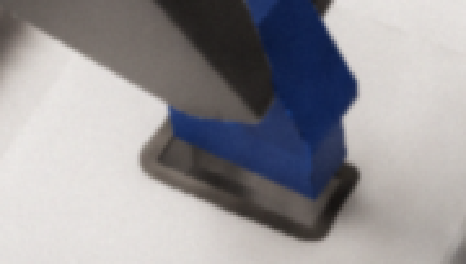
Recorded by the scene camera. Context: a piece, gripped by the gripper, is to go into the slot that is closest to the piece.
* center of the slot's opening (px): (248, 169)
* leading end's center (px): (260, 145)
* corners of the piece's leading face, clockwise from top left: (207, 92), (348, 155), (315, 201), (173, 135)
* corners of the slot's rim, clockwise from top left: (187, 111), (343, 176), (312, 229), (154, 162)
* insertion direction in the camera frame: [-0.01, 0.64, 0.77]
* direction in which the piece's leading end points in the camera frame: [0.06, 0.67, 0.74]
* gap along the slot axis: 0.24 cm
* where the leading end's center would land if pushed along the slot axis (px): (260, 157)
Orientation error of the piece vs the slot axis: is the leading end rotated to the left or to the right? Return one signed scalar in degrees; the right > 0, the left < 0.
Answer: 4
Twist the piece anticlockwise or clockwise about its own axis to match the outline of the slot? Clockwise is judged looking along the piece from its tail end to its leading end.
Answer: anticlockwise
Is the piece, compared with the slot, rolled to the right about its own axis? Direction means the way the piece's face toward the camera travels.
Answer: no
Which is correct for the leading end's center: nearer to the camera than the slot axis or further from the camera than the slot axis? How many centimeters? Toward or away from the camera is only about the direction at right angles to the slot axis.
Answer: further, 0.14 cm
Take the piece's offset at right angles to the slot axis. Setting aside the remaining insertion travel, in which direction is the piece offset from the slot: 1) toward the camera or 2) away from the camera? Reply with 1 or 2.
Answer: 2
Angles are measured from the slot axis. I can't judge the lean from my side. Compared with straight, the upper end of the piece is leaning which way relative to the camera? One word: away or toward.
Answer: away
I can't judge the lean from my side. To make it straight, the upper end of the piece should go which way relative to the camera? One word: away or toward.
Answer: toward
